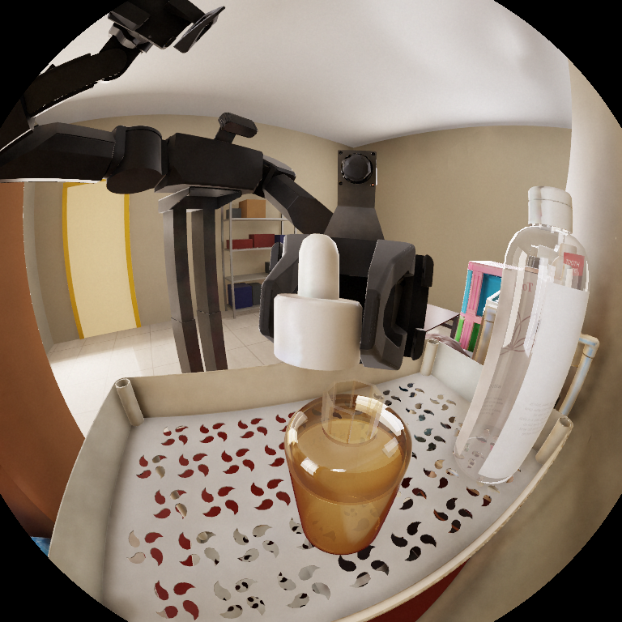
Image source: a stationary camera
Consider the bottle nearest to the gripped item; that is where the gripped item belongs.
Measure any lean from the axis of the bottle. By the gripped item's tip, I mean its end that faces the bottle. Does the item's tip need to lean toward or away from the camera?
It needs to lean away from the camera.
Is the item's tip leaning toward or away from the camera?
It's leaning toward the camera.
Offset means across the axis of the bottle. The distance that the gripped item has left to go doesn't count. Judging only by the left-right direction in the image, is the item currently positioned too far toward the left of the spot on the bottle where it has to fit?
Yes
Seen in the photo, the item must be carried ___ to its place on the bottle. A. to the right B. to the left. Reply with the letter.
A
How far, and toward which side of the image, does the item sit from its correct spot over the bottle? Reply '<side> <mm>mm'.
left 12.0mm
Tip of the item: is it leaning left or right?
Left.
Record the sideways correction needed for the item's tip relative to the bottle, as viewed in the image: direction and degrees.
Right, 3°
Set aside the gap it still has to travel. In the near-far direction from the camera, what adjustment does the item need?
Move it farther from the camera.
